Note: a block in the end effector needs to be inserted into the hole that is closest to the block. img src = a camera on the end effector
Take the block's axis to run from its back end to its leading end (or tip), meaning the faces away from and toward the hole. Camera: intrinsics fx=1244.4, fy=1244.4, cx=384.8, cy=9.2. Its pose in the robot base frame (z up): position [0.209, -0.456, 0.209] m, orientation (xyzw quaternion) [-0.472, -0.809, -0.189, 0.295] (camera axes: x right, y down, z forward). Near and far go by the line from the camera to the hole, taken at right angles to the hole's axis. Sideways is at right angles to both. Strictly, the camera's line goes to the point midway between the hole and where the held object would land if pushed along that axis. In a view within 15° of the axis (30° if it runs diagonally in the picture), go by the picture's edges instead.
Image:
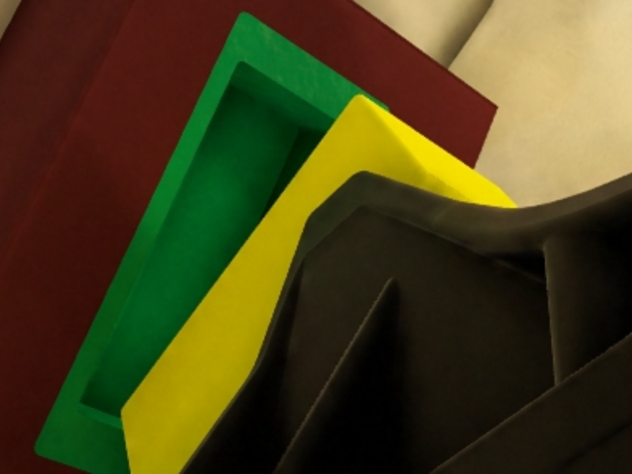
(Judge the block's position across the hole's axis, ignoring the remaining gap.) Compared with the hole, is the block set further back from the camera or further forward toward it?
Further forward
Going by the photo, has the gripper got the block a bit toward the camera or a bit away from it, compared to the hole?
A bit toward the camera, 1.2 mm.
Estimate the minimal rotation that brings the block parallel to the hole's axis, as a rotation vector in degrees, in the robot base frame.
[-14, -23, 0]
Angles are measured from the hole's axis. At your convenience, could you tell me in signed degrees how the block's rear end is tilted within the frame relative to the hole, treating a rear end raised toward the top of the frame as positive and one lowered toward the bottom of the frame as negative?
-21°
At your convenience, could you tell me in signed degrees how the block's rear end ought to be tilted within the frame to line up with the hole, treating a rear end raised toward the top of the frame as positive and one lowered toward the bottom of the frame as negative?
+21°
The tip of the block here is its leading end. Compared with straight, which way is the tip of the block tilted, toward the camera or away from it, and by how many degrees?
Away from the camera, 17°
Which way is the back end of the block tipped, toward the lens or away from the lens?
Toward the lens
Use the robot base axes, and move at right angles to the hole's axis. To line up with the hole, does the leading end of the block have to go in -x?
yes
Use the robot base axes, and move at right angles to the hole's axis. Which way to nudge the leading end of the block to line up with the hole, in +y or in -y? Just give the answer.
+y
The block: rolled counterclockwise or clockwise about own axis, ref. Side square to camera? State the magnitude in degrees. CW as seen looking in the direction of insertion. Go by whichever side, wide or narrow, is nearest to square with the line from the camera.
counterclockwise, 29 deg
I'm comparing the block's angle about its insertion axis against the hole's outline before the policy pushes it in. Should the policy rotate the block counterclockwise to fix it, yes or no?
Yes.
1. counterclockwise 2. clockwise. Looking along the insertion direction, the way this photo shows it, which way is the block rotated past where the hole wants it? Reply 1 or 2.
2
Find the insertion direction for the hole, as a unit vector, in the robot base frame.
[0.00, 0.00, -1.00]
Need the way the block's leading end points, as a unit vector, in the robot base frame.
[-0.39, 0.23, -0.89]
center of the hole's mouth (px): (231, 262)
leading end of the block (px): (313, 296)
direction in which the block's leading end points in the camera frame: [-0.29, -0.26, 0.92]
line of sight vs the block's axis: 31 deg
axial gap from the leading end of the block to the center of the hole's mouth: 24.4 mm
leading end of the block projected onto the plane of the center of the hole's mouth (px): (223, 266)
